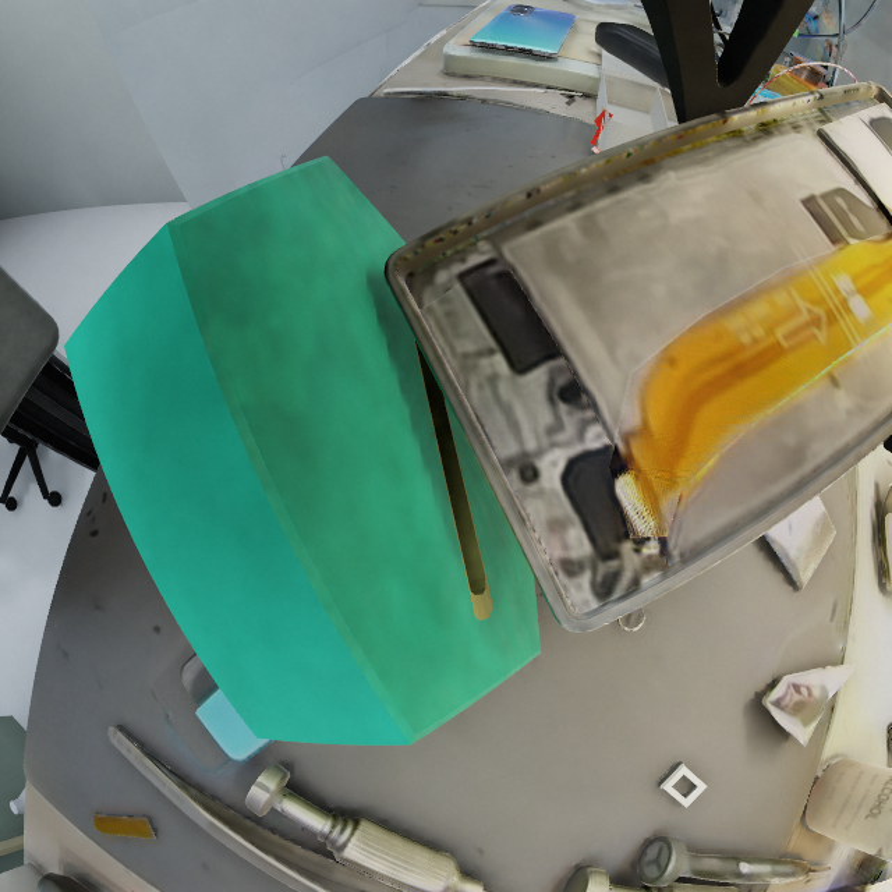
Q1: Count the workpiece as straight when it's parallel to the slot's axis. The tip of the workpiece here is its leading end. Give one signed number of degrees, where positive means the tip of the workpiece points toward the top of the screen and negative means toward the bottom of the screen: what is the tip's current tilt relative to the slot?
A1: -6.3
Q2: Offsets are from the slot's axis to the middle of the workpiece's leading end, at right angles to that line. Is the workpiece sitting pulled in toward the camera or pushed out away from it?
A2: Pulled in toward the camera, 17 mm.
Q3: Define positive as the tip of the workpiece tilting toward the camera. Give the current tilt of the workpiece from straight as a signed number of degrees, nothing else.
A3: 11.4
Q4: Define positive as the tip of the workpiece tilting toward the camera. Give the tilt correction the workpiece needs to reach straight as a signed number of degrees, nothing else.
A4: -11.4
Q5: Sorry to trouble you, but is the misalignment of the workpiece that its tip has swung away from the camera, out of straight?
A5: No
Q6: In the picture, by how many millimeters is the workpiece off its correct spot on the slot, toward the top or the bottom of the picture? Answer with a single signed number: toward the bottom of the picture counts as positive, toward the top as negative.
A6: +7 mm
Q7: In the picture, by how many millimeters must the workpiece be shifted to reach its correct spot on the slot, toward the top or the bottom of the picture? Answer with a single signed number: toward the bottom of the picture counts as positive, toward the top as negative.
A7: -7 mm
